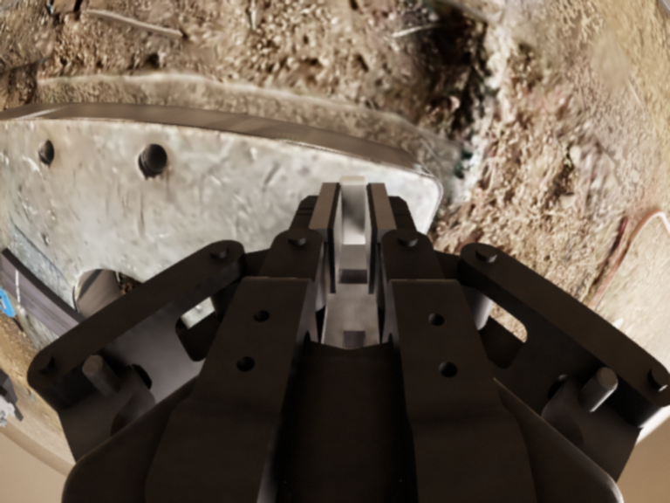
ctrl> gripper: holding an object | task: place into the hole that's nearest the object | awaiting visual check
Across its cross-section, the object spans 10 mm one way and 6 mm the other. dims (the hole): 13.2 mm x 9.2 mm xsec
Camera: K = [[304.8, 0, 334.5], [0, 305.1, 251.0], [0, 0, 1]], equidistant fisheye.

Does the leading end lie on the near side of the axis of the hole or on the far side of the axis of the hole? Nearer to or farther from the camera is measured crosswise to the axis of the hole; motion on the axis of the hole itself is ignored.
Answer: far side

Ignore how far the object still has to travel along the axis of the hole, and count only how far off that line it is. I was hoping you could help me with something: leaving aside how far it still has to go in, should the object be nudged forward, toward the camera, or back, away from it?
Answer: forward

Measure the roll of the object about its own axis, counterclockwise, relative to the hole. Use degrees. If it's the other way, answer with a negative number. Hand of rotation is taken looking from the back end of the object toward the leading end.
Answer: -1

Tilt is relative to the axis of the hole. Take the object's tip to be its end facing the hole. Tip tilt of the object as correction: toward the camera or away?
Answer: As correction, the tip should be tilted 8° toward the camera.

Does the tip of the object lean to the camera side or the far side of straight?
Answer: It leans to the far side, by 8°.
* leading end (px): (353, 241)
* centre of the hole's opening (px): (354, 276)
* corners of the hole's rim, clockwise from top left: (338, 269), (370, 269), (371, 283), (337, 283)
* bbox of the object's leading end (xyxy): [341, 236, 366, 245]
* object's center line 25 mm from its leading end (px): (353, 185)
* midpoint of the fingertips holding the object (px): (353, 214)
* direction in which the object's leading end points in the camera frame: [0.04, 0.77, 0.64]
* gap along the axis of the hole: 11 mm
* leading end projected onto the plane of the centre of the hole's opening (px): (353, 263)
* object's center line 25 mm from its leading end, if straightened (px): (353, 181)
